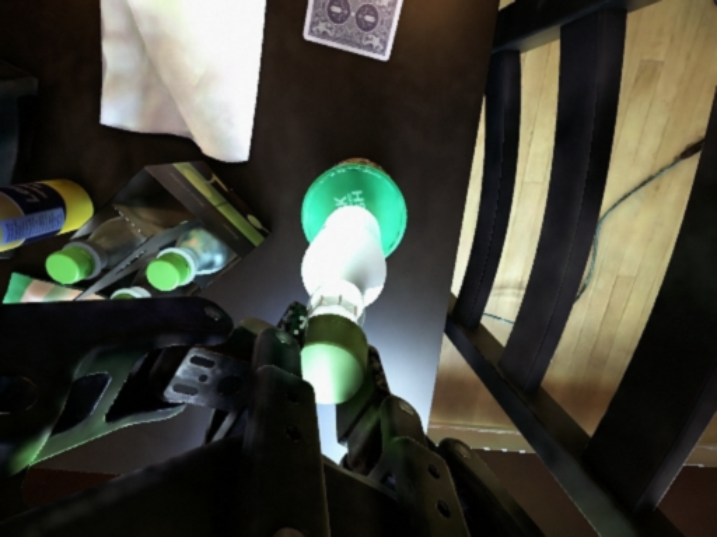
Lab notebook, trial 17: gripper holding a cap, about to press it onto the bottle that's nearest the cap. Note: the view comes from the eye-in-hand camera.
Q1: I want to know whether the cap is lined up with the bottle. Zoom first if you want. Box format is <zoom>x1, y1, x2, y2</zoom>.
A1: <zoom>250, 240, 400, 390</zoom>
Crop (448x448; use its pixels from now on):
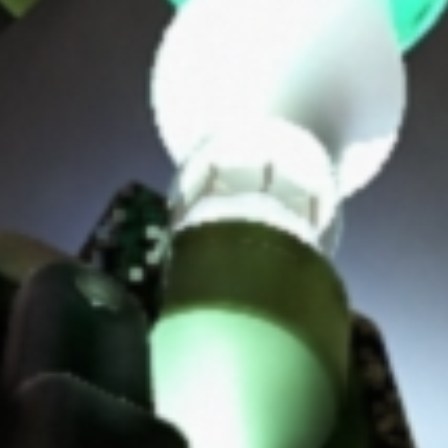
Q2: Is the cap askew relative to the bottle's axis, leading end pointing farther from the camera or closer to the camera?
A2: closer
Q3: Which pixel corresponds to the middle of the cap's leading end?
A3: (238, 313)
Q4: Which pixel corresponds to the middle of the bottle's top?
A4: (243, 266)
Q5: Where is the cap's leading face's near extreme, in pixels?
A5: (257, 219)
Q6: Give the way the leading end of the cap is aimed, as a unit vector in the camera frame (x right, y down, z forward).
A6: [0.05, -0.42, 0.91]
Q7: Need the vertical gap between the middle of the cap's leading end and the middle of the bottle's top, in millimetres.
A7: 11.2 mm
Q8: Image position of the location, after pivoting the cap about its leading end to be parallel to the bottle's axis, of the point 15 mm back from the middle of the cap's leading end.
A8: (224, 387)
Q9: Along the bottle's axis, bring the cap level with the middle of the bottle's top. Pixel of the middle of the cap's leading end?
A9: (247, 268)
